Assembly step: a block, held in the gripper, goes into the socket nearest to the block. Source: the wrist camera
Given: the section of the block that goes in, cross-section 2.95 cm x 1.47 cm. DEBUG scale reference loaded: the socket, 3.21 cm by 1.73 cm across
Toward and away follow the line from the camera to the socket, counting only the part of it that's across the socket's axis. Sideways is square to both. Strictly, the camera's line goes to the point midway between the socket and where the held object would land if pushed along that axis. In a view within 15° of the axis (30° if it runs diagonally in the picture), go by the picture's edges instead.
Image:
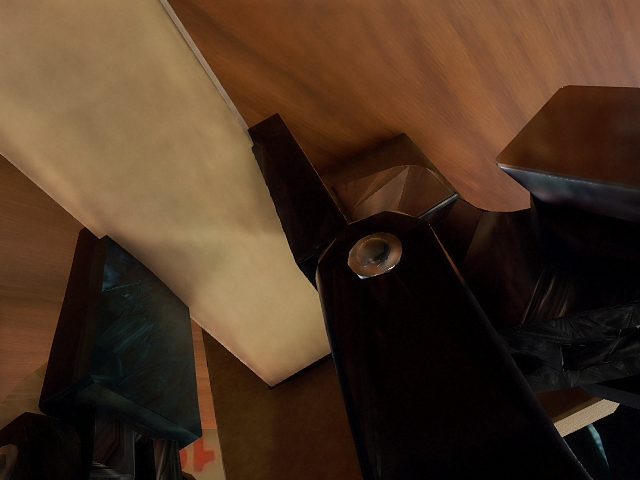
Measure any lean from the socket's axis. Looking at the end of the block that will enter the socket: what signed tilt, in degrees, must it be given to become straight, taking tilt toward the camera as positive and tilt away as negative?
-9°
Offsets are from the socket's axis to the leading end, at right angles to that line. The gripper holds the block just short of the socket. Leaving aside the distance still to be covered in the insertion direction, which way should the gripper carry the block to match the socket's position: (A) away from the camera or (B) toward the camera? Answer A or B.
A
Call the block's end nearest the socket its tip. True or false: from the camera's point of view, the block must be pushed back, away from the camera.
True
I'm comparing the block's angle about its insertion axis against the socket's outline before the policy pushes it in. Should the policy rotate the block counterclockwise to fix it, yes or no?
No.
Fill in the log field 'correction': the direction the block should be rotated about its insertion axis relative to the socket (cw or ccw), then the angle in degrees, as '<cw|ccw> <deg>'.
cw 3
